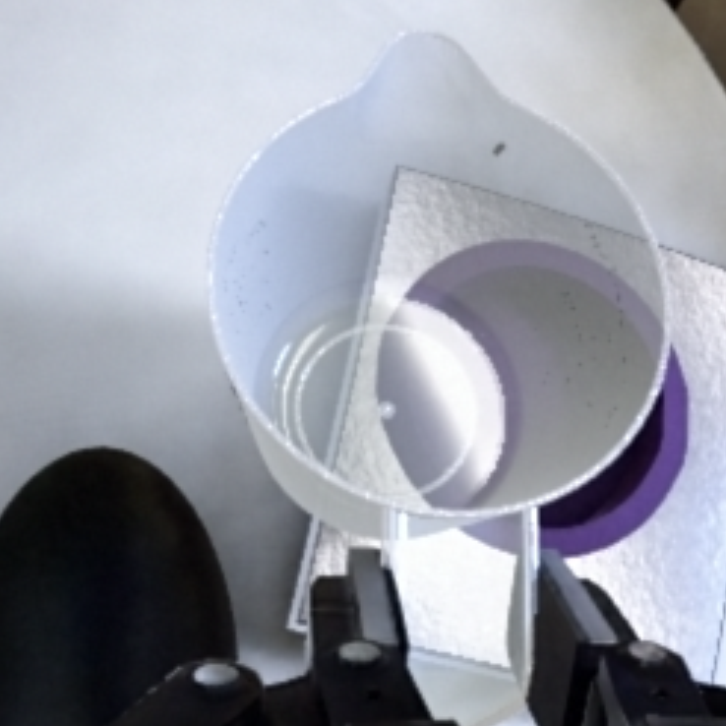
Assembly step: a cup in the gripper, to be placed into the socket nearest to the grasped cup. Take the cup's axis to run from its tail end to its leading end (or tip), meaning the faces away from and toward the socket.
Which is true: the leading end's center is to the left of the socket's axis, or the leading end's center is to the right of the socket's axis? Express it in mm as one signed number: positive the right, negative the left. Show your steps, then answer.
Leading end at (385, 411), socket at (541, 393)
Gap along the axis ≈ 4.2 mm
Pushed straight in, it lands at (382, 415)
Its miss has a component of 160.1 px to the left
Scale that way ≈ 3.67 px/mm
Offset = 160.1 / 3.67 = 43.6 mm
Answer: -43.6
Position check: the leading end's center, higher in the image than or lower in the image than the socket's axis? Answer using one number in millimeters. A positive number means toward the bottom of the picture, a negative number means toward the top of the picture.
7.7
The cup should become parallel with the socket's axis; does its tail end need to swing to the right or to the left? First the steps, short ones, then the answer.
Leading end at (385, 411)
50 mm back along its center line: (416, 346)
If it were straight, that would be at (428, 347)
The difference has a component of 11.7 px to the left
At about 4.78 px/mm, that's 11.7 / 4.78 = 2.4 mm
Its tail end leans asin(2.4 / 50) = 3° that way, so its leading end points to the right
Answer: right
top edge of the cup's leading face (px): (381, 297)
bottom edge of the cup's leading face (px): (389, 532)
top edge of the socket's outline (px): (529, 265)
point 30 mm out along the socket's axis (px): (581, 358)
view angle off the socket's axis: 26 degrees
